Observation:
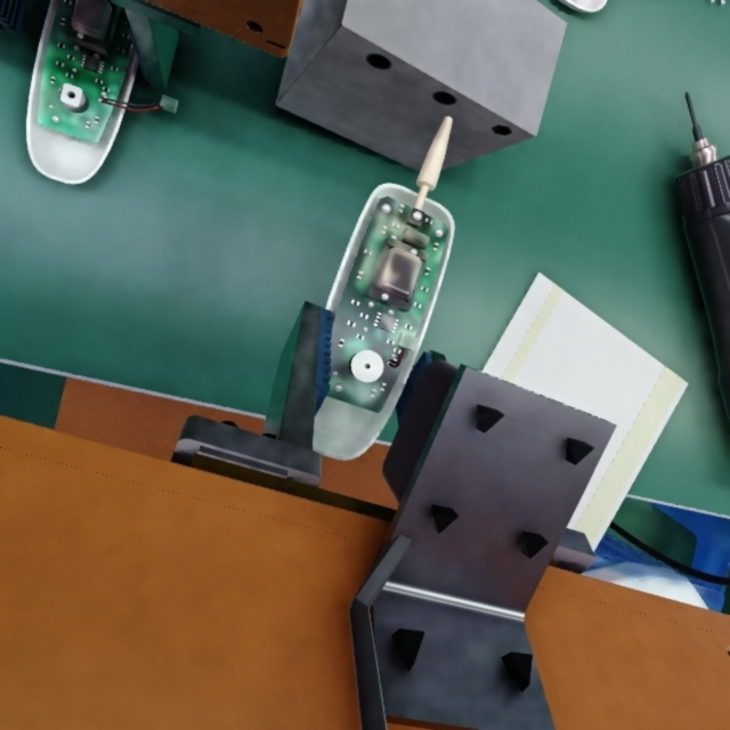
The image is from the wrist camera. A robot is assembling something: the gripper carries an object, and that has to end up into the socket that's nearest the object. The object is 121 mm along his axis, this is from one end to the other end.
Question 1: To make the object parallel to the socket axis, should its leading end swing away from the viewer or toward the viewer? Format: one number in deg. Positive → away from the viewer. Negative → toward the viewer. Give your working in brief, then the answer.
Leading end at [448, 118]
50 mm back along its center line: [400, 256]
If it were straight, that would be at [410, 262]
The difference has a component of 2.3 px toward the viewer
At about 0.55 px/mm, that's 2.3 / 0.55 = 4.2 mm
Its back end leans asin(4.2 / 50) = 5° that way, so its leading end points away from the viewer
So: -5
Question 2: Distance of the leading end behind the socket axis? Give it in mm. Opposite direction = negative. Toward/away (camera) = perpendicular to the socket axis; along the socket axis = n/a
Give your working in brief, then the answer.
Leading end at [448, 118], socket at [444, 98]
Gap along the axis ≈ 9.1 mm
Pushed straight in, it lands at [455, 92]
Its miss has a component of 8.6 px toward the viewer
Scale that way ≈ 1.53 px/mm
Offset = 8.6 / 1.53 = 5.6 mm
So: -5.6
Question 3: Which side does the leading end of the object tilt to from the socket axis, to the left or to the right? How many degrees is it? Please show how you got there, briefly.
Leading end at [448, 118]
50 mm back along its center line: [400, 256]
If it were straight, that would be at [410, 262]
The difference has a component of 11.1 px to the left
At about 2.96 px/mm, that's 11.1 / 2.96 = 3.8 mm
Its back end leans asin(3.8 / 50) = 4° that way, so its leading end points to the right
So: Right, 4 deg
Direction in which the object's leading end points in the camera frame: [0.33, -0.94, 0.04]
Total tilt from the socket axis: 6 deg
